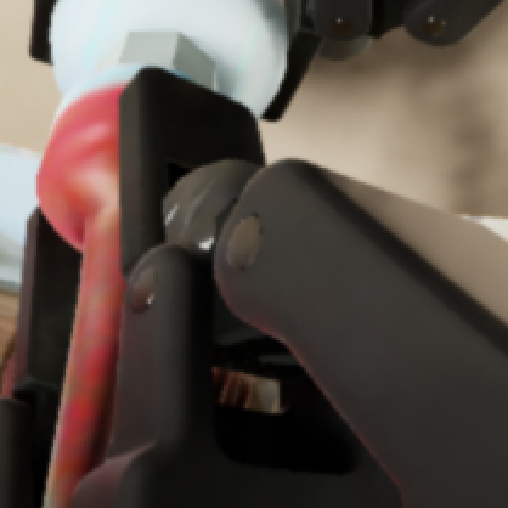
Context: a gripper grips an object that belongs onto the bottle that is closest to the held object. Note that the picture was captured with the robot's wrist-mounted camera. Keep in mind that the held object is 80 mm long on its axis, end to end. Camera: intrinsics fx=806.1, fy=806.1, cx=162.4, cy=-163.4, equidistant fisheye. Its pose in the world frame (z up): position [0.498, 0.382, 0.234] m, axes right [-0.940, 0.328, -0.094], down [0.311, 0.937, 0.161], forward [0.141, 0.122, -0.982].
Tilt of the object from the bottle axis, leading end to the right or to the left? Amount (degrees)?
Left, 2°
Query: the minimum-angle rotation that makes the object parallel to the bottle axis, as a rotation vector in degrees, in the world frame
[8, -2, 0]
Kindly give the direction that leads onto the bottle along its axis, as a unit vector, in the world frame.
[0.00, 0.00, -1.00]
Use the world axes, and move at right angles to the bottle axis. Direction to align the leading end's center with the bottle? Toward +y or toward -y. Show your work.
Move to the right ≈ 0.8 mm, along [-0.86, 0.51, 0.00]
Move away from the viewer ≈ 2.0 mm, along [0.51, 0.86, 0.00]
y: 0.8 × 0.51 + 2.0 × 0.86 = 2.1 mm
Answer: +y
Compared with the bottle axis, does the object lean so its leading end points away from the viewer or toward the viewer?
Toward
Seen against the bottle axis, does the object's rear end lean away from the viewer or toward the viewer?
Away
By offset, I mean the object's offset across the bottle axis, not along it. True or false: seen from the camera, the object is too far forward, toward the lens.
True
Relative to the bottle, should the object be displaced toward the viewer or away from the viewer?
Away from the viewer
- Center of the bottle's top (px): (149, 122)
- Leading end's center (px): (141, 135)
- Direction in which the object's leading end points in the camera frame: [0.09, -0.30, 0.95]
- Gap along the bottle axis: 8.8 mm
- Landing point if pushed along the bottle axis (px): (146, 111)
